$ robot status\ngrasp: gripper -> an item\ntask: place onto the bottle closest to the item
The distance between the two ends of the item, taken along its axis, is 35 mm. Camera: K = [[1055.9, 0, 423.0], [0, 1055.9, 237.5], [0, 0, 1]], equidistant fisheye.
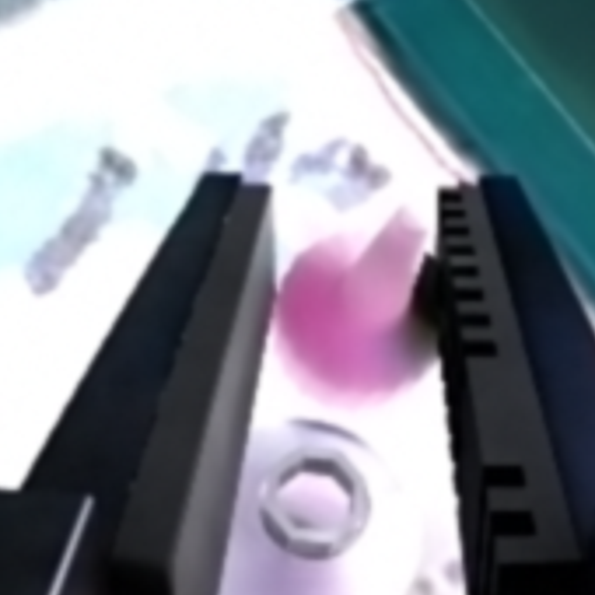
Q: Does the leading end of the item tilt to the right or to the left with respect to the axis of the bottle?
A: Left
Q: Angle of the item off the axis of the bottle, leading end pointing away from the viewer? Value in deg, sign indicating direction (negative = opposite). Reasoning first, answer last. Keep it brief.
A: If it were straight, the item would be seen about 27° from end-on
It's seen about 15° from end-on
Its back end leans 27 - 15 = 12° toward the viewer, so its leading end points away from the viewer
So: 12
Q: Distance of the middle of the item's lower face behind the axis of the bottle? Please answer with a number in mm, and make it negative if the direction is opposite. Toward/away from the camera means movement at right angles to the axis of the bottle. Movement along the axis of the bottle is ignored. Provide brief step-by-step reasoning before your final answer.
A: Leading end at (351, 333), bottle at (315, 493)
Gap along the axis ≈ 28.2 mm
Pushed straight on, it lands at (328, 433)
Its miss has a component of 62.2 px away from the viewer
Scale that way ≈ 7.7 px/mm
Offset = 62.2 / 7.7 = 8.1 mm
So: 8.1
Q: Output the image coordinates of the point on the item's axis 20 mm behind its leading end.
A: (379, 274)
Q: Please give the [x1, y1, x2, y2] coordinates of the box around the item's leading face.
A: [269, 253, 434, 416]
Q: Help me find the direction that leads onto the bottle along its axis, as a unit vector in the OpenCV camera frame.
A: [-0.16, 0.52, 0.84]
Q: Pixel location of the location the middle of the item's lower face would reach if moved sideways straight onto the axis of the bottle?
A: (335, 406)
